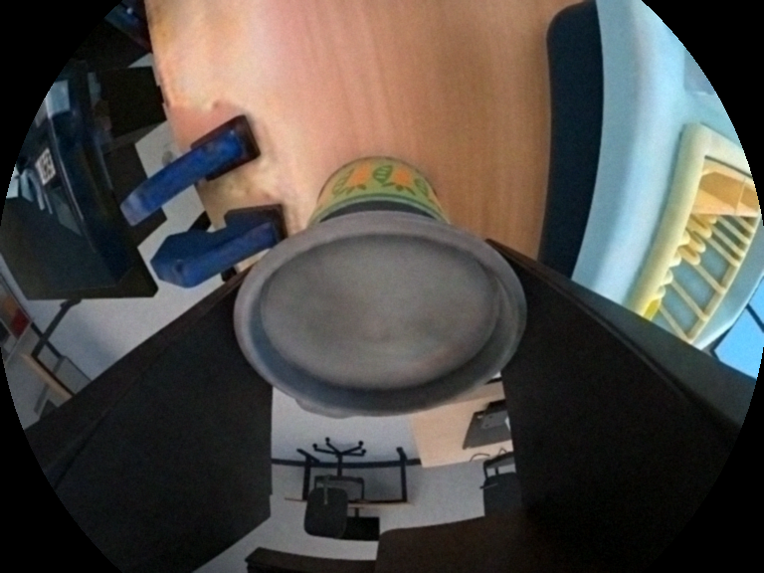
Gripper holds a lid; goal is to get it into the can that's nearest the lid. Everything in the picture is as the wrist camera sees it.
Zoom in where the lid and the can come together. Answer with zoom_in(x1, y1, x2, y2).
zoom_in(210, 60, 590, 440)
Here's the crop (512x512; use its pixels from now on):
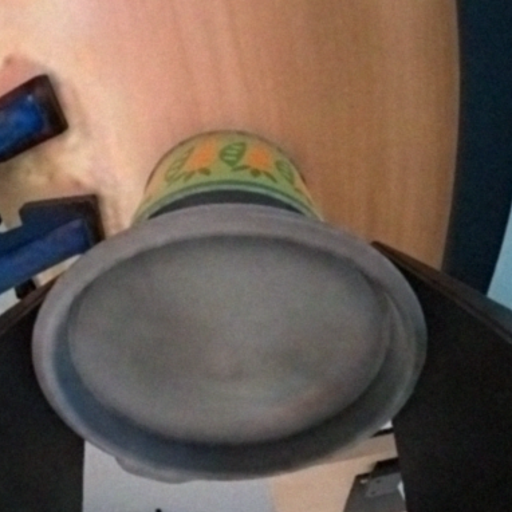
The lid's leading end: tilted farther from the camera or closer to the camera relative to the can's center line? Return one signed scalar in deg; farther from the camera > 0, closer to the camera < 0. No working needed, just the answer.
1
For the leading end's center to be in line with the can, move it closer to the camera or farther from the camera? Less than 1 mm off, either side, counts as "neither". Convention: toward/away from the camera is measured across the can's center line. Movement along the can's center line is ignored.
farther
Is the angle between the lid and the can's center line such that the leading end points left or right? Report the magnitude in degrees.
left, 1°
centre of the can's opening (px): (228, 296)
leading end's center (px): (230, 359)
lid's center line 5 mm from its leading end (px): (230, 380)
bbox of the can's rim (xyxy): [116, 191, 338, 368]
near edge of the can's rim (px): (225, 189)
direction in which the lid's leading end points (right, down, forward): [-0.03, -0.63, 0.78]
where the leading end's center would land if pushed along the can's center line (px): (227, 258)
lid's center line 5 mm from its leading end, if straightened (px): (230, 381)
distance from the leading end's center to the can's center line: 11.9 mm
